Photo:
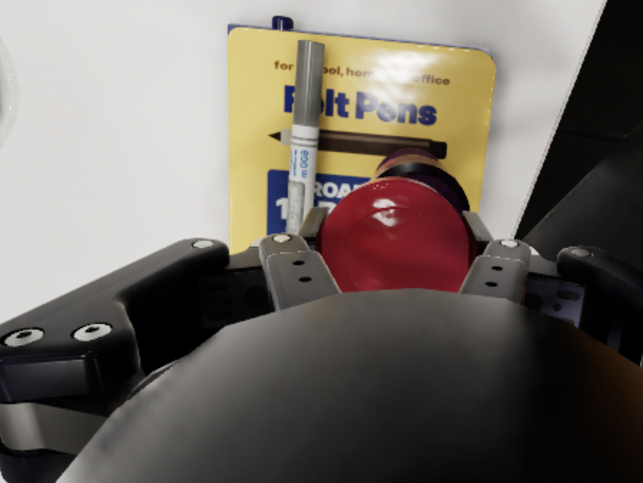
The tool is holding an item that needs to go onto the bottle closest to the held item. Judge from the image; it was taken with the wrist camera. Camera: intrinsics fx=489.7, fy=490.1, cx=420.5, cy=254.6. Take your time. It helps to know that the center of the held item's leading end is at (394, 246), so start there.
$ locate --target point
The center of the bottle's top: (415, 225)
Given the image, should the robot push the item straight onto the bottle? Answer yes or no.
No. Swing the item's rear end 5° down in the image, pivoting on its leading end. Move the item 8.8 mm right and 0.5 mm up in the image. Then slide it straight on.
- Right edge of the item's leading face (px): (463, 245)
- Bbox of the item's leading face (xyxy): [324, 176, 463, 313]
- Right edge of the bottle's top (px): (466, 224)
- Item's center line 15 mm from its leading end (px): (394, 255)
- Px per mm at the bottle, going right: 2.4
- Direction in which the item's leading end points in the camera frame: [-0.06, -0.20, 0.98]
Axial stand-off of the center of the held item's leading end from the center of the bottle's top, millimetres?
Hard to tell from nearly end-on: probably 22 to 44 mm. A side view would help.
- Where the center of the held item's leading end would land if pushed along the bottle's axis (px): (395, 226)
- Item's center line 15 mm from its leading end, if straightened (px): (393, 259)
